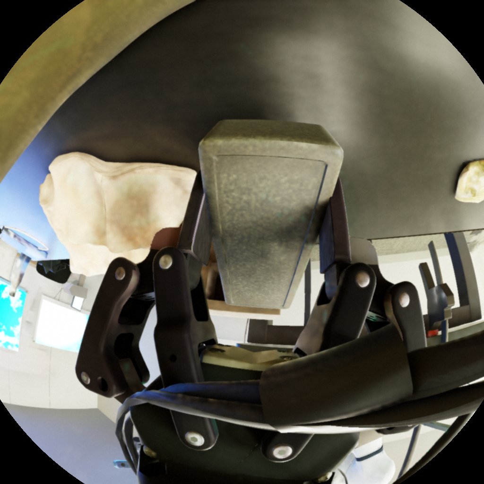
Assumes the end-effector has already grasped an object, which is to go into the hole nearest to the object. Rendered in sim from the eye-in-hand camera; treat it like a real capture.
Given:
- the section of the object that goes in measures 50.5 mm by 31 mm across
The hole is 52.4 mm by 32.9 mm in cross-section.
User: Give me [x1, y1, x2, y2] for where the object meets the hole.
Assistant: [140, 80, 420, 360]
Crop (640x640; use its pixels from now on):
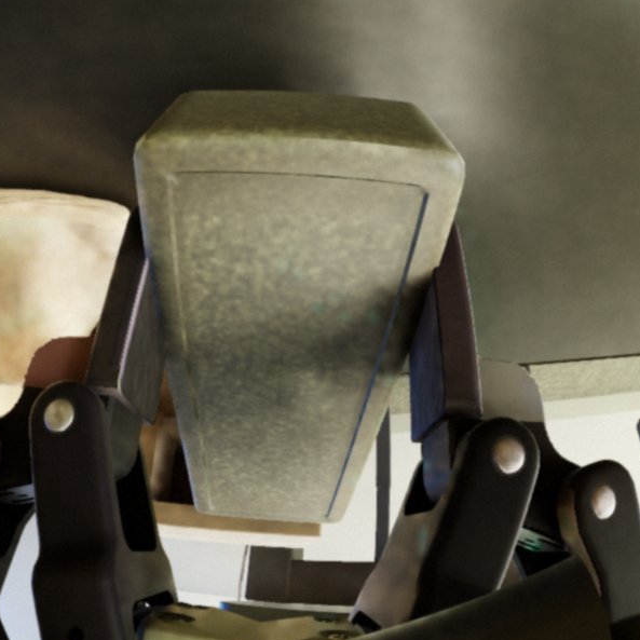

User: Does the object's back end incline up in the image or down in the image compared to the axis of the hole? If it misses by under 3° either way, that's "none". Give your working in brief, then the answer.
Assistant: Leading end at (269, 482)
50 mm back along its center line: (278, 392)
If it were straight, that would be at (273, 439)
The difference has a component of 49.7 px up in the image
At about 3.68 px/mm, that's 49.7 / 3.68 = 13.5 mm
Its back end leans asin(13.5 / 50) = 16° that way, so its leading end points down in the image
=> Up

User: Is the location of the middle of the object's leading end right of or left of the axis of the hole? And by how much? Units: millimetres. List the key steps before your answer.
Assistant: Leading end at (269, 482), hole at (222, 463)
Gap along the axis ≈ 3.3 mm
Pushed straight in, it lands at (269, 484)
Its miss has a component of 46.6 px right
Scale that way ≈ 2.78 px/mm
Offset = 46.6 / 2.78 = 16.8 mm
=> Right, 16.8 mm

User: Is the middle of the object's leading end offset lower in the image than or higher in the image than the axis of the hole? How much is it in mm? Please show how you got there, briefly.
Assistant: Leading end at (269, 482), hole at (222, 463)
Gap along the axis ≈ 3.3 mm
Pushed straight in, it lands at (269, 484)
Its miss has a component of 22.3 px down in the image
Scale that way ≈ 2.68 px/mm
Offset = 22.3 / 2.68 = 8.3 mm
=> Lower, 8.3 mm

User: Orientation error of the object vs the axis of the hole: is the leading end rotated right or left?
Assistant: Left

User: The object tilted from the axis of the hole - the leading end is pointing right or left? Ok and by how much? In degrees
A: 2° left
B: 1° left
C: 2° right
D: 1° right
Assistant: A

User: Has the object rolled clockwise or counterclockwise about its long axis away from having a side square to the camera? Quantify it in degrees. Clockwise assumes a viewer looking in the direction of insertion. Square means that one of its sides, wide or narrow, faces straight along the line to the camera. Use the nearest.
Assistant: Counterclockwise, 1°

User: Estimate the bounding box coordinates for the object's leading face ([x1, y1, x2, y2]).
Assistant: [200, 442, 335, 525]

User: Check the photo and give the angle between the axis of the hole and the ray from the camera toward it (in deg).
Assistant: 16°

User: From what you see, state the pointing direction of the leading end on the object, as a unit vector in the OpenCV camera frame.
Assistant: [0.02, 0.67, 0.74]

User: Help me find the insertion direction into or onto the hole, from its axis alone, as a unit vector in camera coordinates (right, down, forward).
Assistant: [0.06, 0.45, 0.89]

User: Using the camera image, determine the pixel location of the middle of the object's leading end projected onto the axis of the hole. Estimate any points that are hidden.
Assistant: (222, 460)
